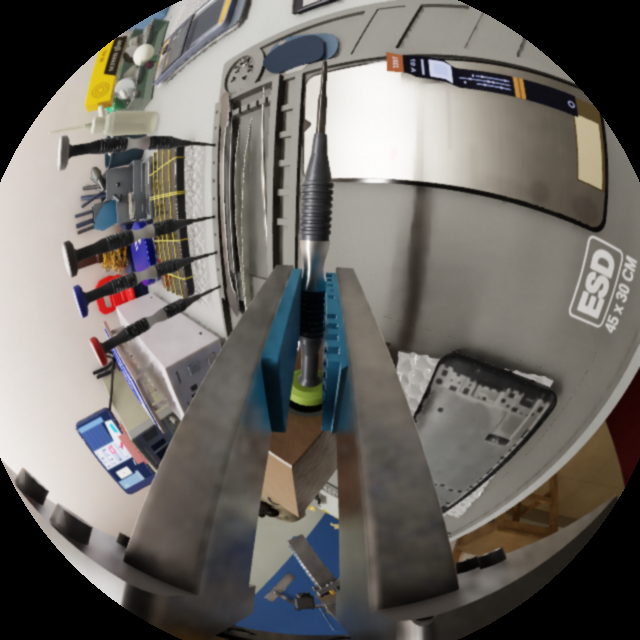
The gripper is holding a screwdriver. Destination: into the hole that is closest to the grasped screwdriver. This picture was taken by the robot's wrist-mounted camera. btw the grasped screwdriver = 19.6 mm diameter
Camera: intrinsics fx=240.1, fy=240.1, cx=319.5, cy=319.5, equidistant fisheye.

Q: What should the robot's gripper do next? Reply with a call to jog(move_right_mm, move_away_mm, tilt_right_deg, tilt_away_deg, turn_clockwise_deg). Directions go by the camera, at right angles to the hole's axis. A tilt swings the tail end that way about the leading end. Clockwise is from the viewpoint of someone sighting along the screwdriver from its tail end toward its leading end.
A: jog(-0.4, -0.3, -1, -3, 0)

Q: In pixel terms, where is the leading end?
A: (309, 390)

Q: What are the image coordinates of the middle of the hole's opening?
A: (308, 394)

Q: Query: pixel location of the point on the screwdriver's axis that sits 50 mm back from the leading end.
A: (313, 267)

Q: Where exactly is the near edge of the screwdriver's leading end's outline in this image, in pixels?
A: (309, 407)

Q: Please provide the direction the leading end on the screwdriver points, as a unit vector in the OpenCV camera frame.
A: [-0.05, 0.91, 0.41]

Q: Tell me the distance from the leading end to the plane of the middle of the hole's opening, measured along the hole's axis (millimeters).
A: 1.9 mm

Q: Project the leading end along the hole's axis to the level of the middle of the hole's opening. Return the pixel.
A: (309, 393)

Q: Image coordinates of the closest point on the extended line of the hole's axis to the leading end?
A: (308, 390)

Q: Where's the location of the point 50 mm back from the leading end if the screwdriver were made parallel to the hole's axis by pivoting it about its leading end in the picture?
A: (310, 269)

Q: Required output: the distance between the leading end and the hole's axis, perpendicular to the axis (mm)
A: 0.5 mm
